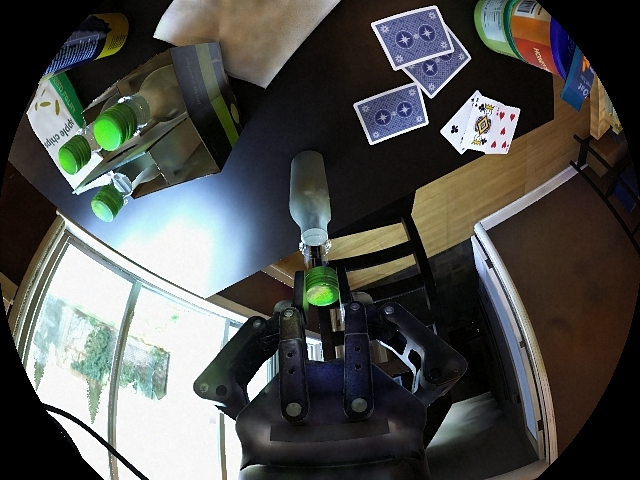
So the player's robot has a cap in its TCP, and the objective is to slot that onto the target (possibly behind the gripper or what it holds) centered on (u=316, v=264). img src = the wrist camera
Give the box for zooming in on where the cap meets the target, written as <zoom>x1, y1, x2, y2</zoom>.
<zoom>260, 220, 360, 320</zoom>
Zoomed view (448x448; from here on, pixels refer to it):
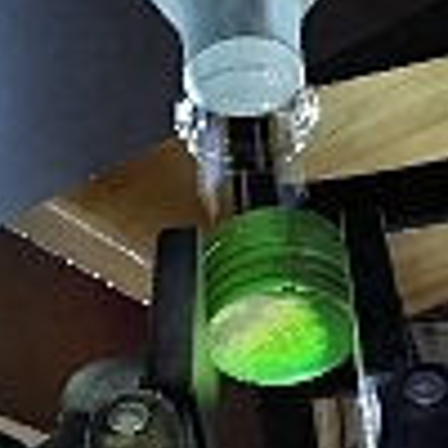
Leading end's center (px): (273, 259)
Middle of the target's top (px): (254, 198)
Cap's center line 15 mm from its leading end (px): (280, 329)
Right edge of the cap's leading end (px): (349, 252)
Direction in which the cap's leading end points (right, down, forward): [-0.07, -0.62, 0.78]
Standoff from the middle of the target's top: 2.11 cm
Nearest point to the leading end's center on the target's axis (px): (262, 295)
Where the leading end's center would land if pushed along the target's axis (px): (264, 159)
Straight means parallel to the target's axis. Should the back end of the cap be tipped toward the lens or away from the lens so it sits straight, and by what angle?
Away from the lens, 11°
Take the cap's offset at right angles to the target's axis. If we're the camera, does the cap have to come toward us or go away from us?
away from us
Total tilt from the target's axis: 11 degrees
